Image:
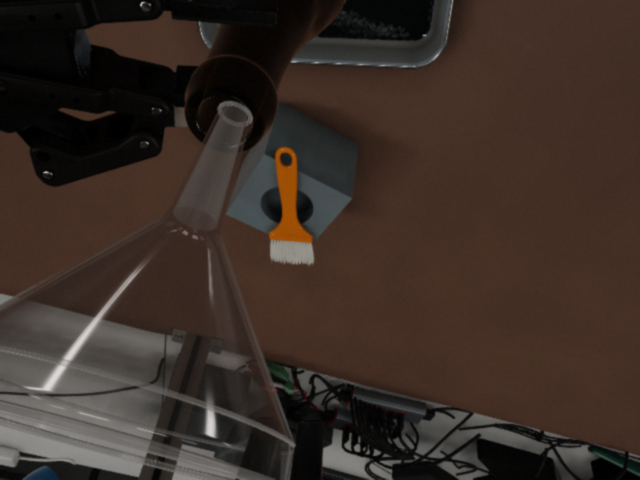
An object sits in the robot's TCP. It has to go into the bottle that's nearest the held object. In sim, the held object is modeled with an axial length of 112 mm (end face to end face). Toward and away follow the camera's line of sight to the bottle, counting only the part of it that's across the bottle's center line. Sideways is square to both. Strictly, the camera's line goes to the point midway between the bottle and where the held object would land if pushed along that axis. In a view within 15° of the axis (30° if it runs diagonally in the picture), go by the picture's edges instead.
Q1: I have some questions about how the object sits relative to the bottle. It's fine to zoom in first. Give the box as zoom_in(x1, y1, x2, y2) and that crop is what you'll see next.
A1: zoom_in(120, 60, 350, 290)
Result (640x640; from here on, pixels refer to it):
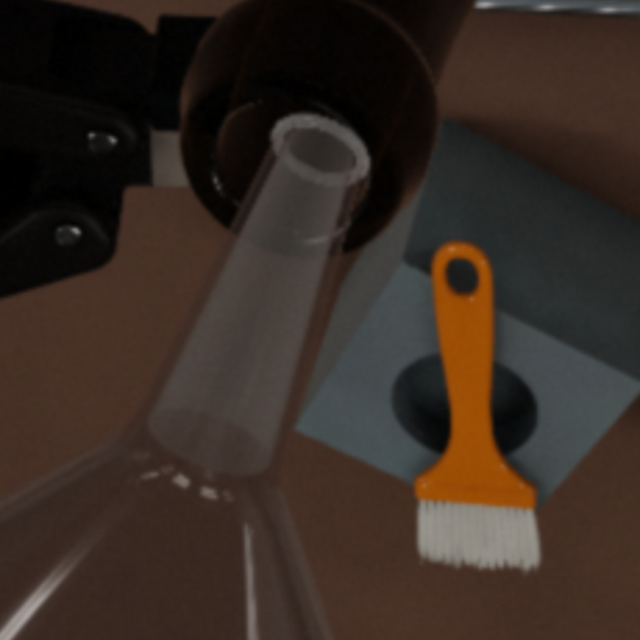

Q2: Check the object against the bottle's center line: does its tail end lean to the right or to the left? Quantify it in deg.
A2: 0°

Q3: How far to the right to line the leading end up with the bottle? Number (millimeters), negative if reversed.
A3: -2.5

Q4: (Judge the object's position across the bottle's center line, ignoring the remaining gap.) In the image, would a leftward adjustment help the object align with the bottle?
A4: Yes

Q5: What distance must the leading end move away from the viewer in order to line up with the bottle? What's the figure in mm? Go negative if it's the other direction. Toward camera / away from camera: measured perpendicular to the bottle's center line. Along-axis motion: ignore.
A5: 7.7

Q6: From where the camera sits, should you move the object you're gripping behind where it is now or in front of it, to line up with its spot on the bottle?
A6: Behind

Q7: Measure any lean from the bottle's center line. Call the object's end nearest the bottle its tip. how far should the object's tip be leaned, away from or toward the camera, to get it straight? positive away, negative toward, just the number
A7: +17°

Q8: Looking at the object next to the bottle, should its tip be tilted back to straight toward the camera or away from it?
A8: Its tip should be tilted back away from the camera.
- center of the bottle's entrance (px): (289, 171)
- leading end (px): (322, 145)
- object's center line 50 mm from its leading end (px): (185, 499)
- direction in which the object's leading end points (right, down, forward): [0.23, -0.87, 0.44]
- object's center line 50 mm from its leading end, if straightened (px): (214, 429)
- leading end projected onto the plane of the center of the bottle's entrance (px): (326, 134)
